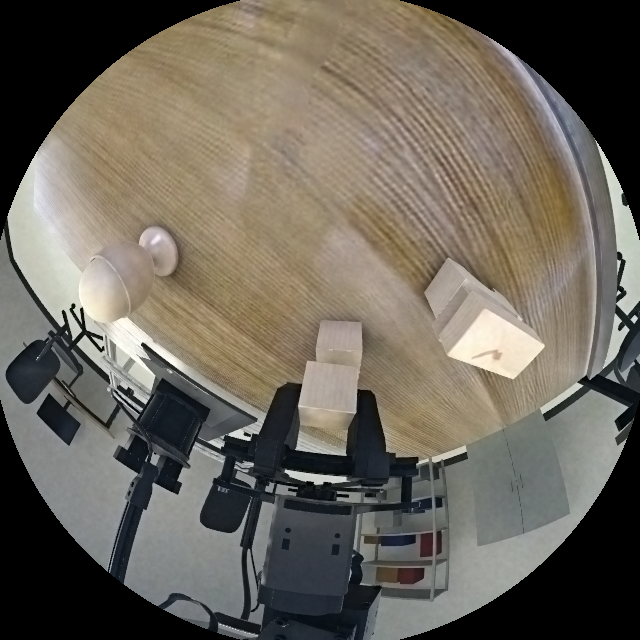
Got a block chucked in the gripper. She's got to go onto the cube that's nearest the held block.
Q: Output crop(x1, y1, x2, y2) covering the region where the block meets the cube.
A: crop(260, 290, 400, 430)
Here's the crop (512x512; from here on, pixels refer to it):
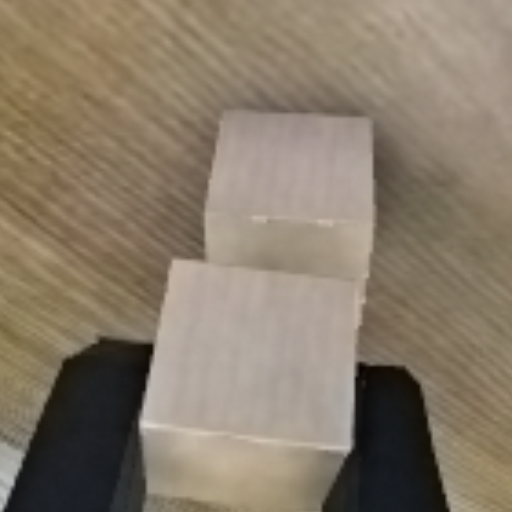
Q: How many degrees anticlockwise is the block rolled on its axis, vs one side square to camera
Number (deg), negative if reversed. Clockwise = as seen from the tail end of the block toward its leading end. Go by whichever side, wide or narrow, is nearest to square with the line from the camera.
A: -2
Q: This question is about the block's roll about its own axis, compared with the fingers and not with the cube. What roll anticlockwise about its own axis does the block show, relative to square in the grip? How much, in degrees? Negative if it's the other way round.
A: -1
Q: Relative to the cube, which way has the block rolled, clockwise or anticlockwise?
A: clockwise
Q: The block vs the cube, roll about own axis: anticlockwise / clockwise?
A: clockwise
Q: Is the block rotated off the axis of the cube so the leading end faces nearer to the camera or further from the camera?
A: nearer
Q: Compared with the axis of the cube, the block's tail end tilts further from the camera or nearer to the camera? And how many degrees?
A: 7° further
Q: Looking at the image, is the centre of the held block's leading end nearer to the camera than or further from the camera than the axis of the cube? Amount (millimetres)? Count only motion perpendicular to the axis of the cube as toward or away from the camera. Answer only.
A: 5 mm nearer
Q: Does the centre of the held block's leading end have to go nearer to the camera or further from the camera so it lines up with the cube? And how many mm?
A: 5 mm further
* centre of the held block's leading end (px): (257, 314)
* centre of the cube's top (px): (286, 276)
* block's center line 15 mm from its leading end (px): (248, 393)
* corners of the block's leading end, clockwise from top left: (172, 254), (358, 277), (328, 363), (171, 344)
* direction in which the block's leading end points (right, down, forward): [0.12, -0.70, 0.71]
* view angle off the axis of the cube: 49°
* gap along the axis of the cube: 14 mm
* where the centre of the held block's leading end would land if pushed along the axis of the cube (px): (264, 255)
